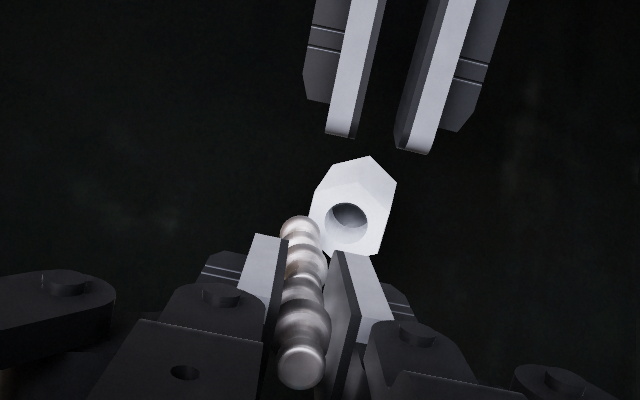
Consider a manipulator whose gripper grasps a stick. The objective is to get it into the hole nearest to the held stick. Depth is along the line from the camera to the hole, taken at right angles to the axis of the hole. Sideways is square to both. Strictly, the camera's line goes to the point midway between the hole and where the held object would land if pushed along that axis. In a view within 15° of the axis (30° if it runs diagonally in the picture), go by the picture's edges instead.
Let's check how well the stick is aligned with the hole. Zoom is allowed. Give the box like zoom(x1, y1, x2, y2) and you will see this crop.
zoom(180, 140, 400, 360)
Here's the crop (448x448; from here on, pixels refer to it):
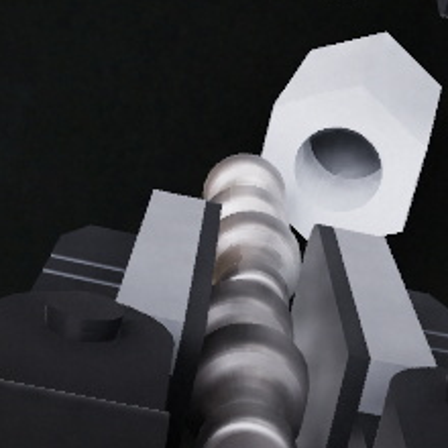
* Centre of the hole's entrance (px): (338, 169)
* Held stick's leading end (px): (244, 192)
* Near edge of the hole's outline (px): (358, 132)
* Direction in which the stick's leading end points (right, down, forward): [-0.03, -0.20, 0.98]
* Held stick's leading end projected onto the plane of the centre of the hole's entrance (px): (249, 186)
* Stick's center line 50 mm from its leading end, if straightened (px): (140, 363)
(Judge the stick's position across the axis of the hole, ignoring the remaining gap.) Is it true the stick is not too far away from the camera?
No
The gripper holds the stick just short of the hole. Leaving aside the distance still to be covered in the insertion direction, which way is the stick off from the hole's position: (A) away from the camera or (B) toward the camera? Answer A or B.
A
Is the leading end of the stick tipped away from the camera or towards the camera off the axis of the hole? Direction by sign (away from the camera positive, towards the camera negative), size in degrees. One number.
9
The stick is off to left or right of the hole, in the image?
Left
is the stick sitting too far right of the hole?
no
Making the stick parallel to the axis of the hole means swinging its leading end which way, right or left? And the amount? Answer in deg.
Right, 8°
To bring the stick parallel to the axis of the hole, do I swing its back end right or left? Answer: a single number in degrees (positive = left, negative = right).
8
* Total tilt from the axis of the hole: 12°
